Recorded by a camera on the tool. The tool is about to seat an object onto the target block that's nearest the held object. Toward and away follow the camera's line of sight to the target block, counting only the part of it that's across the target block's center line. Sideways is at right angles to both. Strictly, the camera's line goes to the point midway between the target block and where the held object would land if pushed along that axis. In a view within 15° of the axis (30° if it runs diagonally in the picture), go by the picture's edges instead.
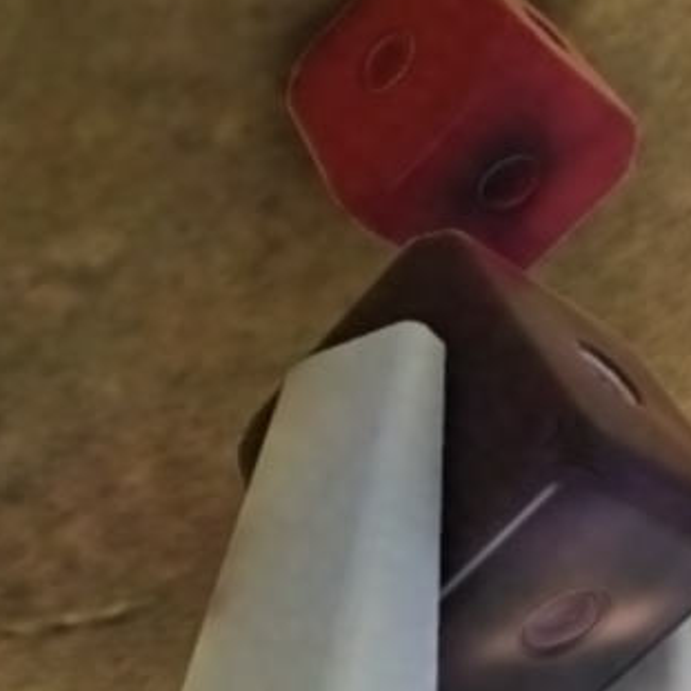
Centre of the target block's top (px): (512, 185)
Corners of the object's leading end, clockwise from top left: (427, 207), (623, 333), (434, 525), (221, 438)
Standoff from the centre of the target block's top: 23.5 mm
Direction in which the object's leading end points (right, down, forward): [-0.37, -0.52, 0.77]
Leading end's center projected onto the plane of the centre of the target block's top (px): (361, 251)
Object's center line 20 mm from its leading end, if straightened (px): (504, 522)
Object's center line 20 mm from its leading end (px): (499, 509)
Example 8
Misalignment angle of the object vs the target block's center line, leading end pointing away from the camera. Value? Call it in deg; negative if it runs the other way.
8
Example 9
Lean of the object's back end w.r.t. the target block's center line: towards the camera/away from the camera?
Towards
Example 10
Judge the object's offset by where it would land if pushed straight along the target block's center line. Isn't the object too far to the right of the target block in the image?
No
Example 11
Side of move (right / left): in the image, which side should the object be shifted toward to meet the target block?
Right
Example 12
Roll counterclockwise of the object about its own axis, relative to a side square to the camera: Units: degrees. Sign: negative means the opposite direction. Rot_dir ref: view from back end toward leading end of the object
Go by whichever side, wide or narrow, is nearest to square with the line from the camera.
25
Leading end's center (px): (431, 385)
